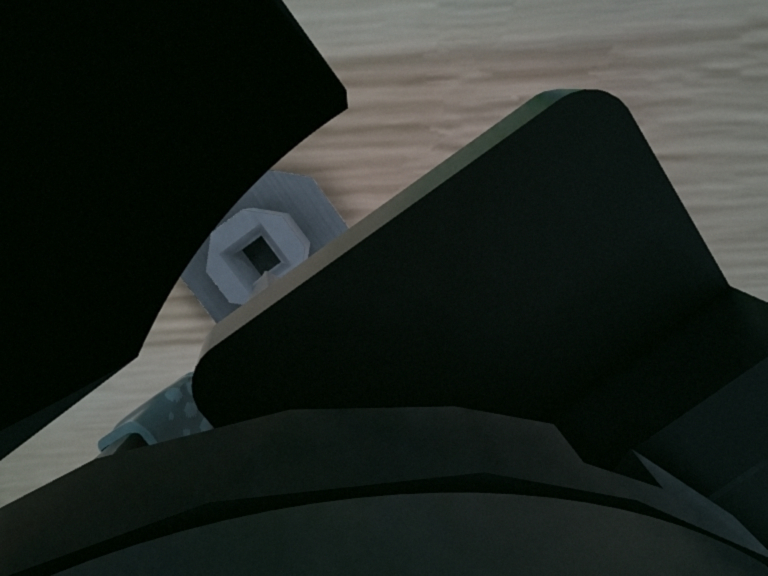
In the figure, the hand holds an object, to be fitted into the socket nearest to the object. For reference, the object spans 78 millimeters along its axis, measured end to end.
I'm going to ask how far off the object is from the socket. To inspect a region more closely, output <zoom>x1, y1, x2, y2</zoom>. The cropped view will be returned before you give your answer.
<zoom>180, 190, 390, 400</zoom>
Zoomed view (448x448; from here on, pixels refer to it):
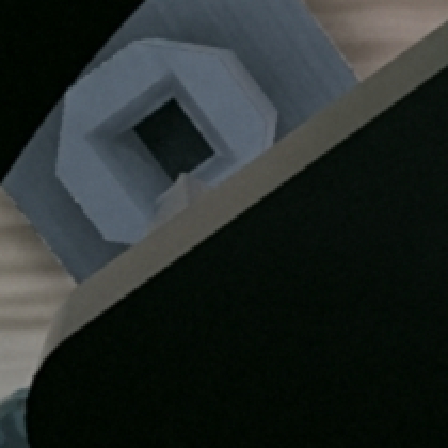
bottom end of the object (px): (194, 212)
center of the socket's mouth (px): (161, 148)
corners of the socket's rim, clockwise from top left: (89, 137), (171, 77), (232, 159), (151, 218)
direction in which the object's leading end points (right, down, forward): [-0.19, -0.35, 0.92]
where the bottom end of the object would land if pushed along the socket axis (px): (218, 185)

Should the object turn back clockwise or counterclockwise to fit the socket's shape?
clockwise

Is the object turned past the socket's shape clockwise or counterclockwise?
counterclockwise

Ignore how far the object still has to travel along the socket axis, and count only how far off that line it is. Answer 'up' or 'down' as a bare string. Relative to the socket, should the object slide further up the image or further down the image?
up

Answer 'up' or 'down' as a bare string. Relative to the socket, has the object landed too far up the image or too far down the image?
down

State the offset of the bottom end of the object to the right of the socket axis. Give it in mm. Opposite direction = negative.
7

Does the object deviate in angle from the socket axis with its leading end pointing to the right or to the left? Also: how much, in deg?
Unclear from this view: probably between 40.0° left and 10.0° right. I'd look again from closer, or from another side.

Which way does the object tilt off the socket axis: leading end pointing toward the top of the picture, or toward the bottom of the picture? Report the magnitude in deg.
Unclear from this view: probably between 30.0° up and 20.0° down. A closer look or another angle would help.
